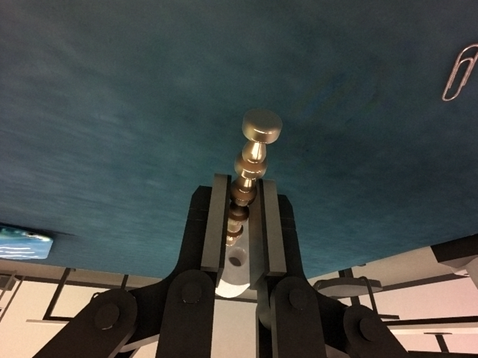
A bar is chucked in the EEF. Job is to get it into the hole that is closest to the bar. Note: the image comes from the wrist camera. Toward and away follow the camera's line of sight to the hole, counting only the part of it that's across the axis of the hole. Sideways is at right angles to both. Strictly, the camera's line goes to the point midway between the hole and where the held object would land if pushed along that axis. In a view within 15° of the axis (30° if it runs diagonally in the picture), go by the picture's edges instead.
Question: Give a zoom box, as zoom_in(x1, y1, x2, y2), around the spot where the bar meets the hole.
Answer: zoom_in(160, 180, 260, 280)
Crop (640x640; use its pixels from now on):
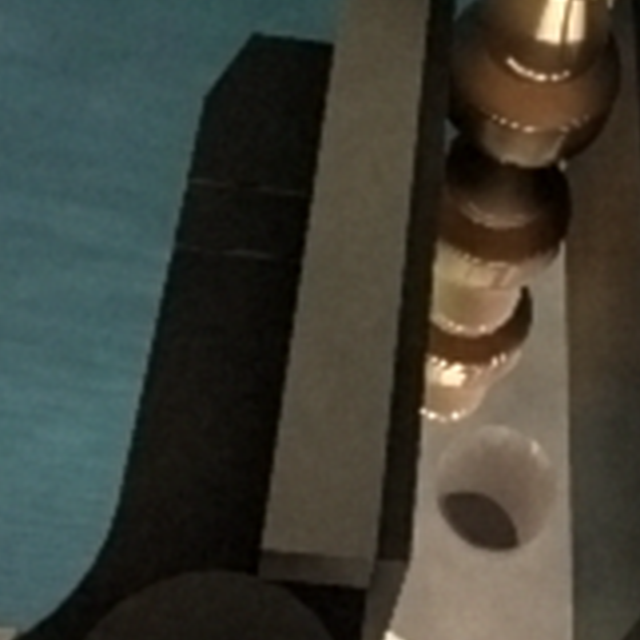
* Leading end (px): x=439, y=388
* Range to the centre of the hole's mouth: 14.9 cm

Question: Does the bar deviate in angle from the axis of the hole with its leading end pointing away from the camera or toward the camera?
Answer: Toward

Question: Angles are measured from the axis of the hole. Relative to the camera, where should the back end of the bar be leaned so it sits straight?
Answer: Toward the camera

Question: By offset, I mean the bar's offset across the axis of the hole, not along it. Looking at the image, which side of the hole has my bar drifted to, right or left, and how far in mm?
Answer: Left, 8.3 mm

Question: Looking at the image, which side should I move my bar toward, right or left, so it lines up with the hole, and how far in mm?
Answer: Right, 8.3 mm

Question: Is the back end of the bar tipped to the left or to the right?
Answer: left

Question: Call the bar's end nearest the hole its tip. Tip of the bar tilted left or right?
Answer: Right
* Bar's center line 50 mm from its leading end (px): x=542, y=30
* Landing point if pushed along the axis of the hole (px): x=411, y=468
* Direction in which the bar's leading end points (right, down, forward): [-0.16, 0.63, 0.76]
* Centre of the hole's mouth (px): x=496, y=487
